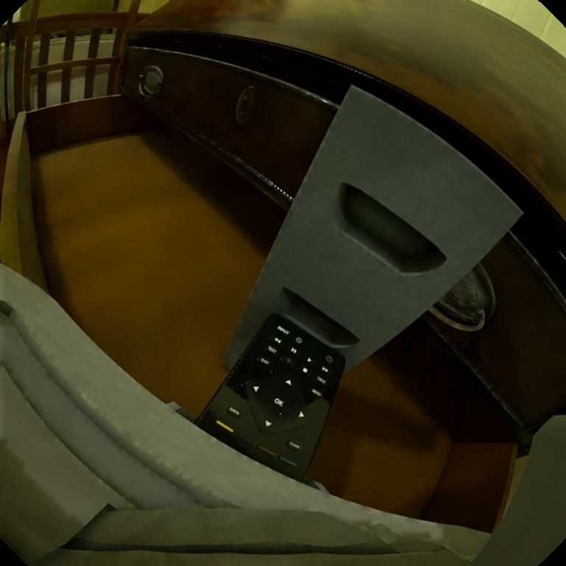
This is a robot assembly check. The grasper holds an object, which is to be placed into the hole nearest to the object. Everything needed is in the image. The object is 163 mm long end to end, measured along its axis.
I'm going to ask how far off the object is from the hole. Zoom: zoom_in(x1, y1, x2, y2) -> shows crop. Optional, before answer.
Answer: zoom_in(180, 270, 460, 550)
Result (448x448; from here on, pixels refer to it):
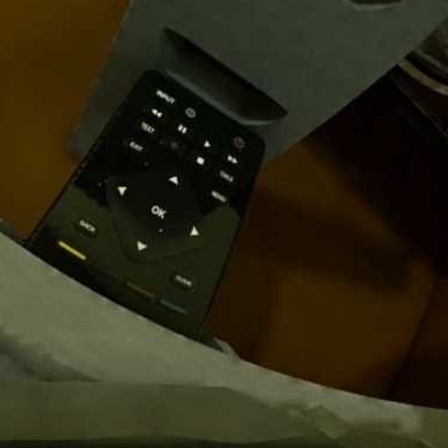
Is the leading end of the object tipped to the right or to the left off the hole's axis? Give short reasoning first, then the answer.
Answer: Leading end at [198, 115]
50 mm back along its center line: [147, 220]
If it were straight, that would be at [135, 218]
The difference has a component of 10.6 px to the right
At about 3.09 px/mm, that's 10.6 / 3.09 = 3.4 mm
Its tail end leans asin(3.4 / 50) = 4° that way, so its leading end points to the left
Final answer: left
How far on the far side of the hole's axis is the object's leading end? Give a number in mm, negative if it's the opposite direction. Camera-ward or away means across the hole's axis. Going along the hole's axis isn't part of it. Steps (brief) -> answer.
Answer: Leading end at [198, 115], hole at [215, 84]
Gap along the axis ≈ 6.7 mm
Pushed straight in, it lands at [205, 104]
Its miss has a component of 22.5 px further from the camera
Scale that way ≈ 1.65 px/mm
Offset = 22.5 / 1.65 = 13.6 mm
Final answer: 13.6
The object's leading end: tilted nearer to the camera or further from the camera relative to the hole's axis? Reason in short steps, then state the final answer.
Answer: Leading end at [198, 115]
50 mm back along its center line: [147, 220]
If it were straight, that would be at [135, 218]
The difference has a component of 4.1 px nearer to the camera
At about 1.08 px/mm, that's 4.1 / 1.08 = 3.8 mm
Its tail end leans asin(3.8 / 50) = 4° that way, so its leading end points further from the camera
Final answer: further
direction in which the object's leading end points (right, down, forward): [0.38, -0.52, 0.77]
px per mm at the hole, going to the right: 2.6
